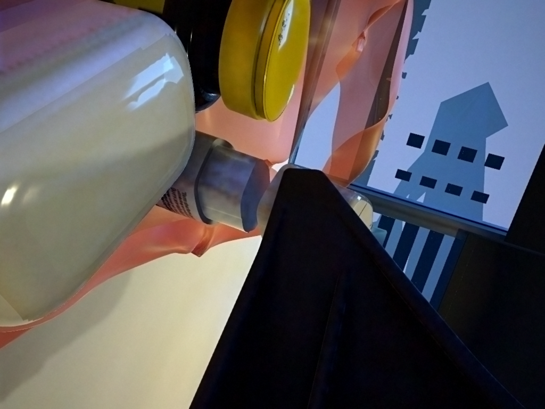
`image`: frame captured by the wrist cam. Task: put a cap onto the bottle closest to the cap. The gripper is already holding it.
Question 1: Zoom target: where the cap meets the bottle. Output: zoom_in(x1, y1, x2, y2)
zoom_in(200, 150, 340, 290)
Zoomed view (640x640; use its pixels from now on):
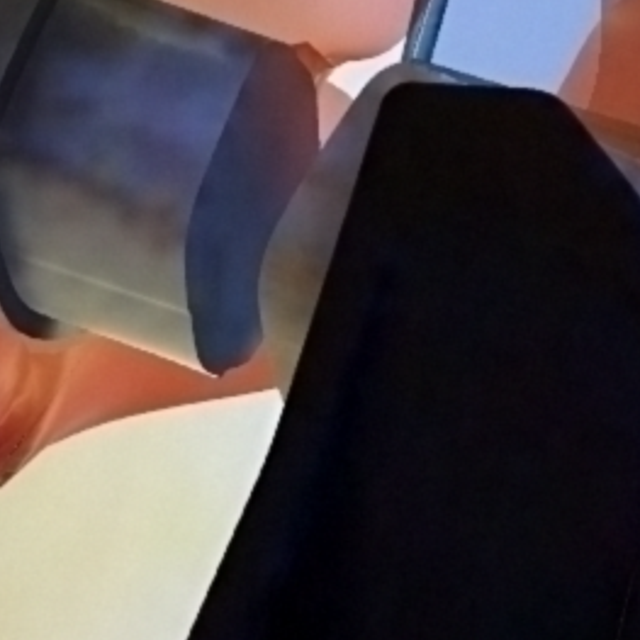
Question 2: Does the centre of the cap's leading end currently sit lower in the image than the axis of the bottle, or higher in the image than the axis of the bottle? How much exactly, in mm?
Lower, 0.6 mm
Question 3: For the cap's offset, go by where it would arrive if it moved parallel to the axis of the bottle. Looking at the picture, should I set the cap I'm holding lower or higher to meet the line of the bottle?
higher
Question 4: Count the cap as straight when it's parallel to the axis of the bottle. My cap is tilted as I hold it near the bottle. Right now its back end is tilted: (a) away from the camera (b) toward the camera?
b
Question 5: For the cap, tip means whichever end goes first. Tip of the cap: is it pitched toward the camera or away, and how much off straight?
Away, 17°
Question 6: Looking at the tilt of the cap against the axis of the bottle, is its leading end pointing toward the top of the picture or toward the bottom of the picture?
Up
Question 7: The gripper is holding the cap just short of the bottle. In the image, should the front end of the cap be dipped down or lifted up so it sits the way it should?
down
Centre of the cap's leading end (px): (404, 278)
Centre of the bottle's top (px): (259, 220)
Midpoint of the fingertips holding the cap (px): (540, 221)
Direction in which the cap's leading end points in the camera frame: [-0.80, -0.39, 0.46]
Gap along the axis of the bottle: 12.5 mm
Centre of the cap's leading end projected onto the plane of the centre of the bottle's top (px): (261, 228)
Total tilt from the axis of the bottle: 18°
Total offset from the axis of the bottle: 2.1 mm
